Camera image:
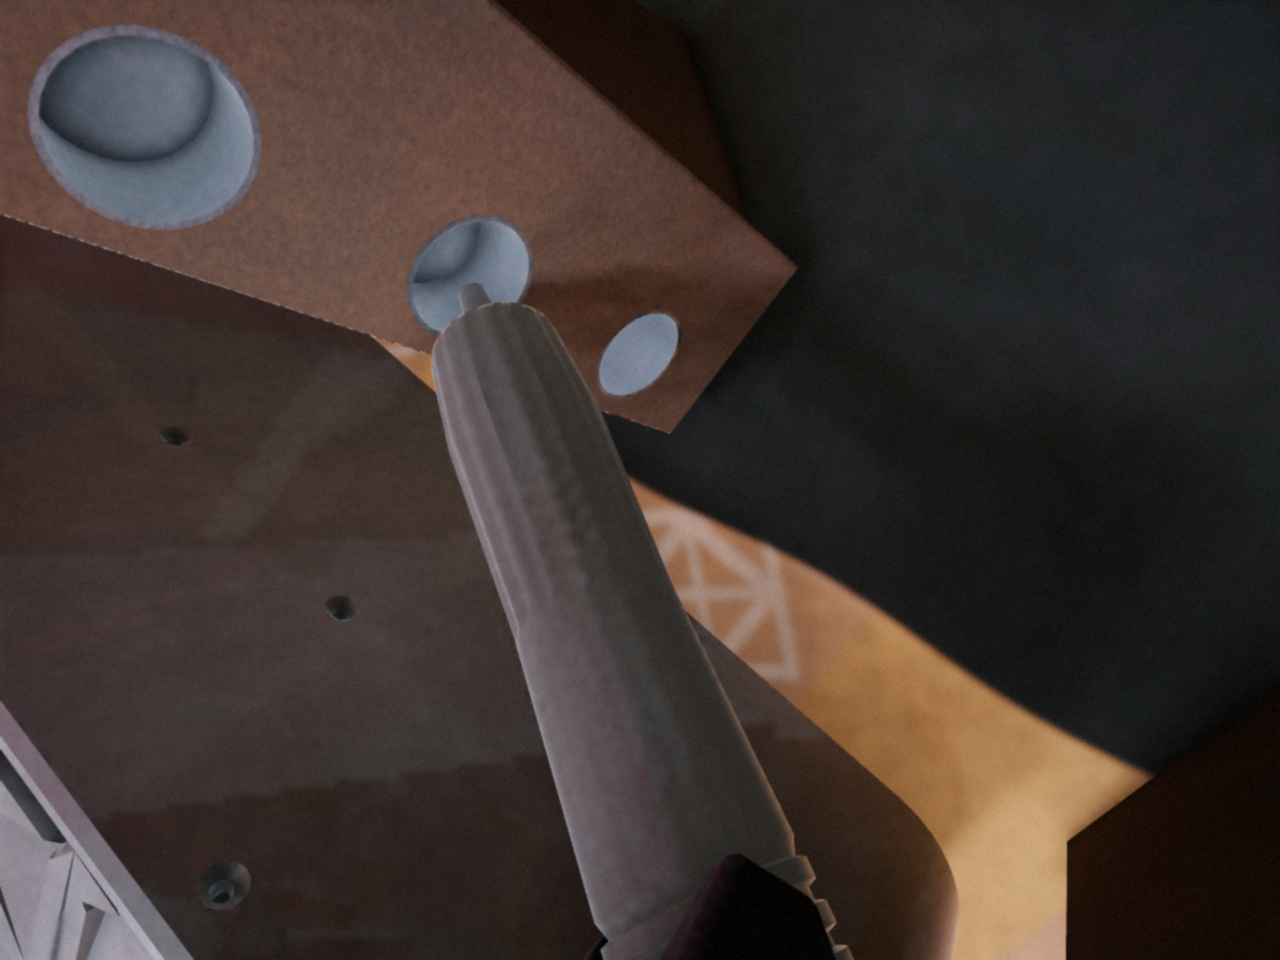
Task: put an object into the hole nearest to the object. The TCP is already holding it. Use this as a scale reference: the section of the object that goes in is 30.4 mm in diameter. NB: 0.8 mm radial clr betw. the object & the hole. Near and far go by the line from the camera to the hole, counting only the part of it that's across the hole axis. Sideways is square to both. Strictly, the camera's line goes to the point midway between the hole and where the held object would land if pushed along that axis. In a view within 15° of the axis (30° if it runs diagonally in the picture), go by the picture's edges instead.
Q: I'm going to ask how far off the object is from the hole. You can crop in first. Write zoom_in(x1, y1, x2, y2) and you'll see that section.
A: zoom_in(230, 120, 790, 680)
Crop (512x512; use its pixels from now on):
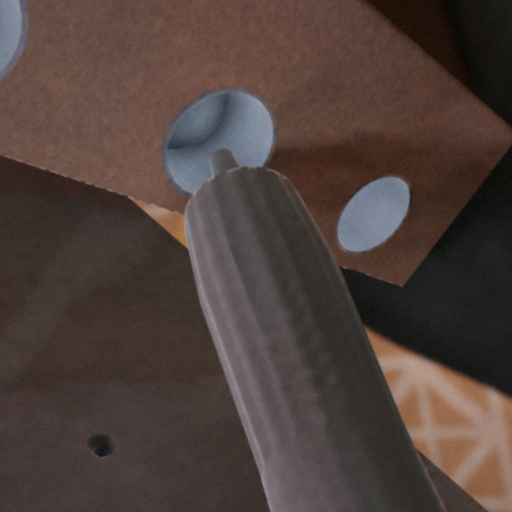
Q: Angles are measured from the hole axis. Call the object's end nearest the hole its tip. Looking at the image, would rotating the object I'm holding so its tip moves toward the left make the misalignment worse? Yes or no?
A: No
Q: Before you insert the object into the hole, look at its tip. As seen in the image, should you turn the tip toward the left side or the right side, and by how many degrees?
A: The left side, 14 degrees
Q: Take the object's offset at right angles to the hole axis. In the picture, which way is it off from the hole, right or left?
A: left
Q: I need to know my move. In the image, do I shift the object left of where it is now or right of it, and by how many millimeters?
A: Right of it, 2.3 mm
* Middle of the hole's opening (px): [221, 146]
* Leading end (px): [222, 159]
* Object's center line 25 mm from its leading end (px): [246, 223]
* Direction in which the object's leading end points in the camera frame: [-0.36, -0.77, 0.53]
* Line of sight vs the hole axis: 41°
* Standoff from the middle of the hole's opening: 5.2 mm
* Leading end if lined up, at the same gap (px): [230, 156]
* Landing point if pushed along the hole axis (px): [213, 149]
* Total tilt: 14°
